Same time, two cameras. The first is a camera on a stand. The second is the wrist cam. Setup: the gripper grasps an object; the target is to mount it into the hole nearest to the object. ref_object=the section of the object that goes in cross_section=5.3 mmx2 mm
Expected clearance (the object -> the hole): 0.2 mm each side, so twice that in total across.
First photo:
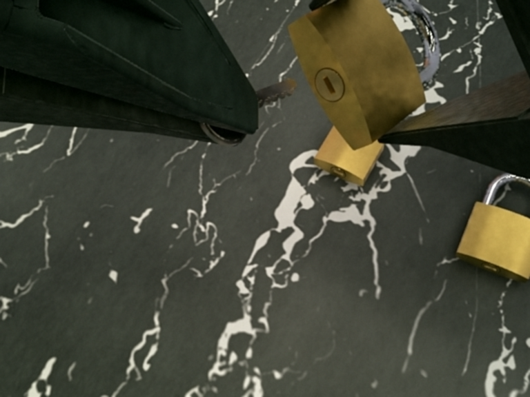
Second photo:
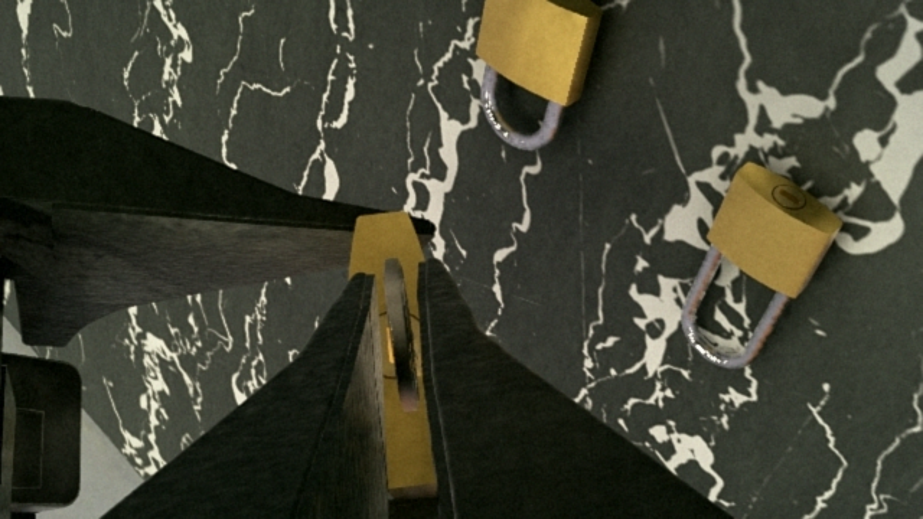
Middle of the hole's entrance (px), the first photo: (329, 85)
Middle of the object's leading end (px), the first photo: (294, 83)
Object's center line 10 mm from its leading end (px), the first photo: (273, 91)
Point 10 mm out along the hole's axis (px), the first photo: (312, 96)
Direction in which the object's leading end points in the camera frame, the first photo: [0.66, -0.37, 0.65]
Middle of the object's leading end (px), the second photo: (414, 364)
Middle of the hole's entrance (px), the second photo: (395, 344)
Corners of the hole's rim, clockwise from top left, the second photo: (386, 327), (400, 325), (404, 361), (390, 363)
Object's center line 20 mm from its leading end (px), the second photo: (407, 349)
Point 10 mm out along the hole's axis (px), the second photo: (390, 330)
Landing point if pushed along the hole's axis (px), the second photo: (418, 378)
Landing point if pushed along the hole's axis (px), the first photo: (313, 72)

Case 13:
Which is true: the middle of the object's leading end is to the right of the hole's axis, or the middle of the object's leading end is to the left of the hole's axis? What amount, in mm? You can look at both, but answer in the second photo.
Right, 4.1 mm

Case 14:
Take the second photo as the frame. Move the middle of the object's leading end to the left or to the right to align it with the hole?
Left

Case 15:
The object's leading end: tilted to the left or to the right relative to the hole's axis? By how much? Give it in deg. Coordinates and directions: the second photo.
Left, 0.8°

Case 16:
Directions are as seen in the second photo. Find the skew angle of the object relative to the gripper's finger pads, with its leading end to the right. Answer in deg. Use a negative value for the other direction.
-0.7

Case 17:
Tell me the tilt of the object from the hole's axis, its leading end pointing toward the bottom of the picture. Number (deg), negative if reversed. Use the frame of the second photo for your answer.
-5.9

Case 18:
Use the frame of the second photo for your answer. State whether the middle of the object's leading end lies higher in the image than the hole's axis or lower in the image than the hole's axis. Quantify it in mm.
Lower, 5.8 mm

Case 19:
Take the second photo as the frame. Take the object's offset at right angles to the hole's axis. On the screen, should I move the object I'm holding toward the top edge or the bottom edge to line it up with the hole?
top

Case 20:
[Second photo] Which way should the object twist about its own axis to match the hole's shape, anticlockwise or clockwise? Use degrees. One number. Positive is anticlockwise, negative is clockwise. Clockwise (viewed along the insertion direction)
-2.4

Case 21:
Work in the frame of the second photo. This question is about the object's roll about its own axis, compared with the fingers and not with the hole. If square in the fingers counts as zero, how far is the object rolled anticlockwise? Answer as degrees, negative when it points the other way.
4.8

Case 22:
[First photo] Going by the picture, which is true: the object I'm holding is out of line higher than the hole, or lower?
higher

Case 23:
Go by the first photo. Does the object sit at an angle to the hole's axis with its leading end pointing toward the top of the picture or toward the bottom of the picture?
Down

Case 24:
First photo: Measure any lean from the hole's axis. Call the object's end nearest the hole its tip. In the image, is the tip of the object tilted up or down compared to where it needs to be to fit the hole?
down
